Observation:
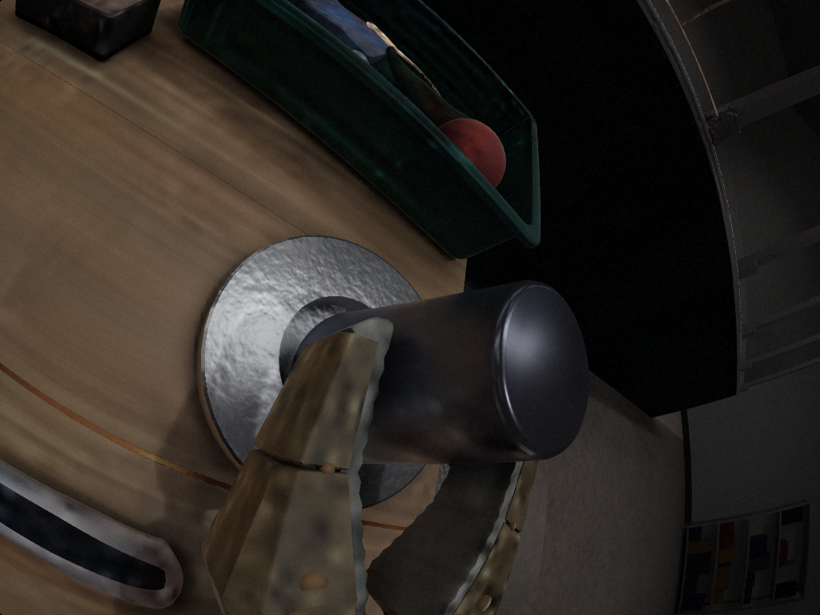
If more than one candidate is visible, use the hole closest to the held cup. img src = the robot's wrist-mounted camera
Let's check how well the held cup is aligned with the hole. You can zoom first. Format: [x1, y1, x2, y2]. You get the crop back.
[190, 125, 680, 615]
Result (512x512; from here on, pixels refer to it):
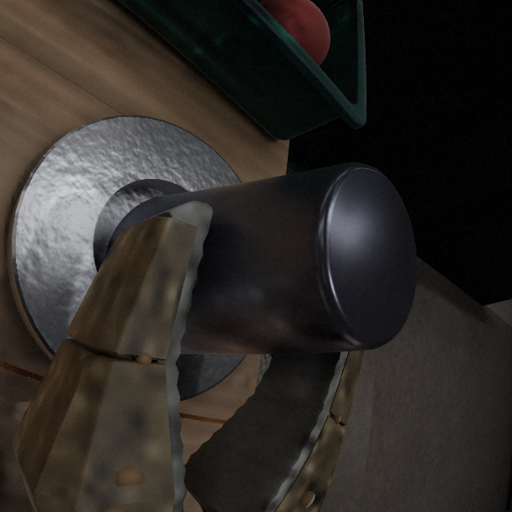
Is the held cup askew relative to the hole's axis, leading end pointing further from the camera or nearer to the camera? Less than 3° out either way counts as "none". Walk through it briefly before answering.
Leading end at [180, 274]
50 mm back along its center line: [249, 268]
If it were straight, that would be at [255, 255]
The difference has a component of 9.6 px nearer to the camera
At about 1.96 px/mm, that's 9.6 / 1.96 = 4.9 mm
Its rear end leans asin(4.9 / 50) = 6° that way, so its leading end points further from the camera
Answer: further
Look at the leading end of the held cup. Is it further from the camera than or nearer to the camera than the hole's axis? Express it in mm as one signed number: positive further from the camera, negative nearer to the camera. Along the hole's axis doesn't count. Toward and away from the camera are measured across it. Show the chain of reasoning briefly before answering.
Leading end at [180, 274], hole at [165, 251]
Gap along the axis ≈ 10.9 mm
Pushed straight in, it lands at [168, 276]
Its miss has a component of 4.5 px nearer to the camera
Scale that way ≈ 1.71 px/mm
Offset = 4.5 / 1.71 = 2.6 mm
Answer: -2.6
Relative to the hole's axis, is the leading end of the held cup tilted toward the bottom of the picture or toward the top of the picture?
up
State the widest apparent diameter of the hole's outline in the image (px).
153 px
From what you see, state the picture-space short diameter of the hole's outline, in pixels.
128 px
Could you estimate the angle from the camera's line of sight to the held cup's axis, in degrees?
29°
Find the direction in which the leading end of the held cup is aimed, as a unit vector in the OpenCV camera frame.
[-0.60, 0.22, 0.77]
